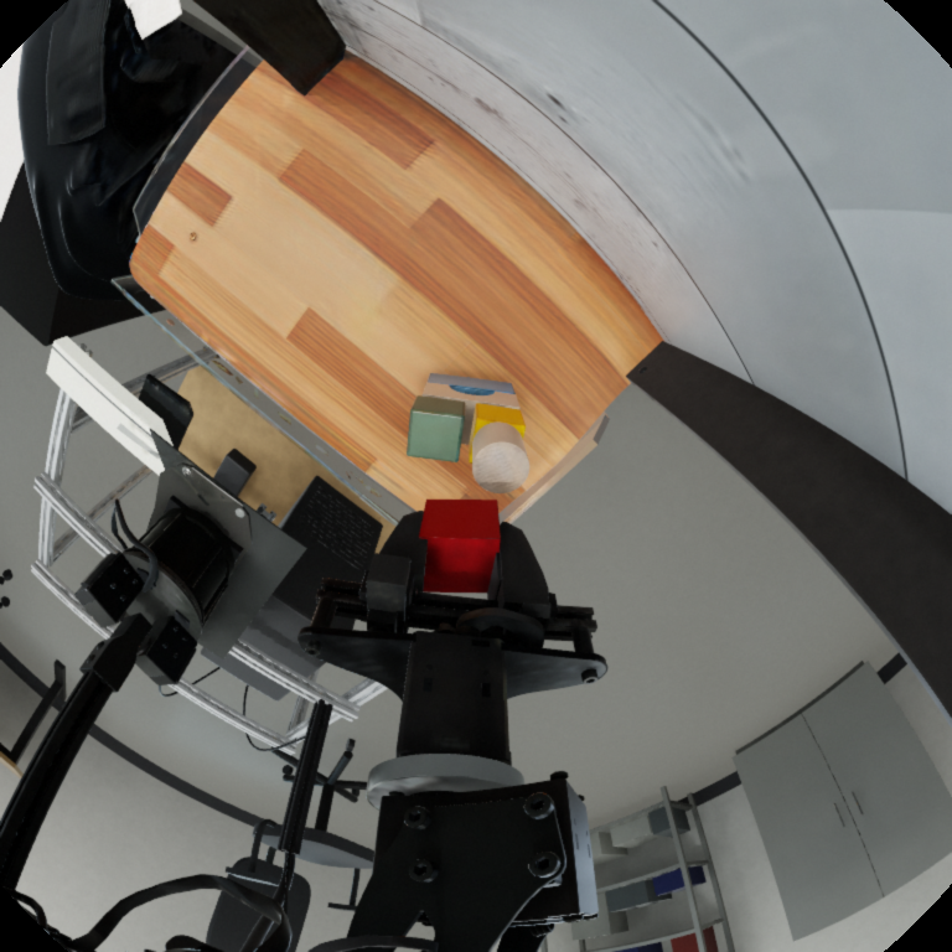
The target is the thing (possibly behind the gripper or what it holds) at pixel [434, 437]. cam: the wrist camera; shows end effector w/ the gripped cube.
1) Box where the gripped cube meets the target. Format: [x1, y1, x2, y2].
[350, 370, 610, 630]
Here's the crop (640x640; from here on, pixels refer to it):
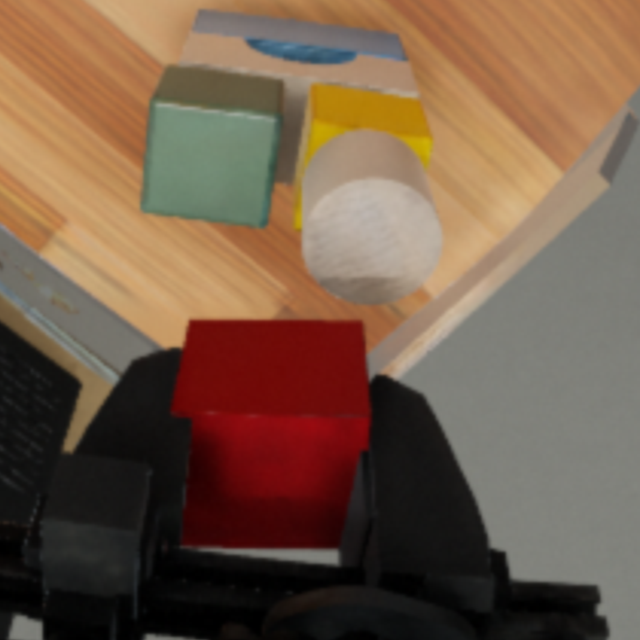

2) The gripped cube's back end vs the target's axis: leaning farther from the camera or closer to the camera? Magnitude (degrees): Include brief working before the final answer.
Leading end at (276, 386)
20 mm back along its center line: (272, 453)
If it were straight, that would be at (274, 452)
The difference has a component of 0.4 px farther from the camera
At about 4.75 px/mm, that's 0.4 / 4.75 = 0.1 mm
Its back end leans asin(0.1 / 20) = 0° that way
=> 0 deg

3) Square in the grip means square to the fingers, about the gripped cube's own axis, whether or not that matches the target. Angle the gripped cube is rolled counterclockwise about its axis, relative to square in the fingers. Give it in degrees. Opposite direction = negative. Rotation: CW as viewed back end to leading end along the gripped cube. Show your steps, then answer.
Across its leading end, its midline runs from (192, 385) to (360, 387)
Square in the fingers, that would run from (192, 375) to (359, 396)
So it's rolled about 8° counterclockwise
=> 8

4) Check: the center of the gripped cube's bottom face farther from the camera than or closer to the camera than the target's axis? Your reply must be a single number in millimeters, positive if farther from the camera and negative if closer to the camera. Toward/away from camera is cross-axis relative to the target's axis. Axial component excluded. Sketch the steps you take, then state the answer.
Leading end at (276, 386), target at (209, 166)
Gap along the axis ≈ 61.7 mm
Pushed straight on, it lands at (281, 238)
Its miss has a component of 63.6 px farther from the camera
Scale that way ≈ 3.97 px/mm
Offset = 63.6 / 3.97 = 16.0 mm
=> 16.0

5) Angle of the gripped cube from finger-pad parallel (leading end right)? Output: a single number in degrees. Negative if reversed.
0

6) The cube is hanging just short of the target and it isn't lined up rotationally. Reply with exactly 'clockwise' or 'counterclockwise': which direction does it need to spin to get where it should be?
clockwise

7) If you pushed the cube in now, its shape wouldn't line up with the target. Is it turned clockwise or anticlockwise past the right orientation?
It's turned anticlockwise past it.

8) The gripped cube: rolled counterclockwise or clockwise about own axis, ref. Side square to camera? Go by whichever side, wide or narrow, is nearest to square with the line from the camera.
Counterclockwise

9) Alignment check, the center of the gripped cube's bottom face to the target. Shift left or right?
Left

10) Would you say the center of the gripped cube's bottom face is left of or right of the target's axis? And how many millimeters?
Right, 18.2 mm

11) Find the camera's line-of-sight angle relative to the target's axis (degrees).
22 deg

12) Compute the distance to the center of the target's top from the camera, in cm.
24.1 cm

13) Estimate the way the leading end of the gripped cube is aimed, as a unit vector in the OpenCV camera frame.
[0.00, -0.46, 0.89]

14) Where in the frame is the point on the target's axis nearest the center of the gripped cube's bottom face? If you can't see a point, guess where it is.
(182, 299)
